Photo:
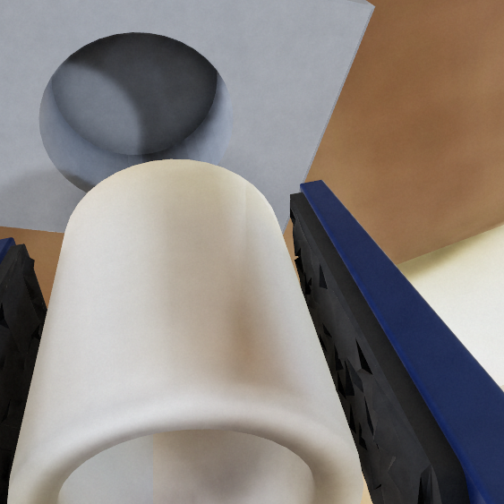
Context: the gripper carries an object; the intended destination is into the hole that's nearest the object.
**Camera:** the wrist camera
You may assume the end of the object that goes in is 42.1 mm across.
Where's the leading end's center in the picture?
(173, 249)
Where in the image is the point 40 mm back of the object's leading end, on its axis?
(184, 449)
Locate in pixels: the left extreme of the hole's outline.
(40, 135)
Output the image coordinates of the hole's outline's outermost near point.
(127, 32)
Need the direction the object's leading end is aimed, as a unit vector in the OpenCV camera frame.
[-0.06, -0.51, 0.86]
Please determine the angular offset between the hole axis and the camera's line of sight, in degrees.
28°
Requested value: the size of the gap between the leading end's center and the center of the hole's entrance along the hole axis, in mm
26.5 mm
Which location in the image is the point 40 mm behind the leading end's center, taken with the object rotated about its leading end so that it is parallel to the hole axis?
(198, 450)
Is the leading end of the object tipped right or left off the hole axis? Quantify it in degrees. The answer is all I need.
right, 3°
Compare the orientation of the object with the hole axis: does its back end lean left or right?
left
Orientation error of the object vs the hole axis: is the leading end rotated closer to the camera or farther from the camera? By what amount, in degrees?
farther, 1°
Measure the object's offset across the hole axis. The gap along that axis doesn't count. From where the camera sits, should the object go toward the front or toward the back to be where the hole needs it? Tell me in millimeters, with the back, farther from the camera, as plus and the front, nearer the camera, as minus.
-13.8 mm
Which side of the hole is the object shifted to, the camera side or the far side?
The far side, 13.8 mm.
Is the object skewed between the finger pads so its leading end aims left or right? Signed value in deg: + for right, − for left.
0
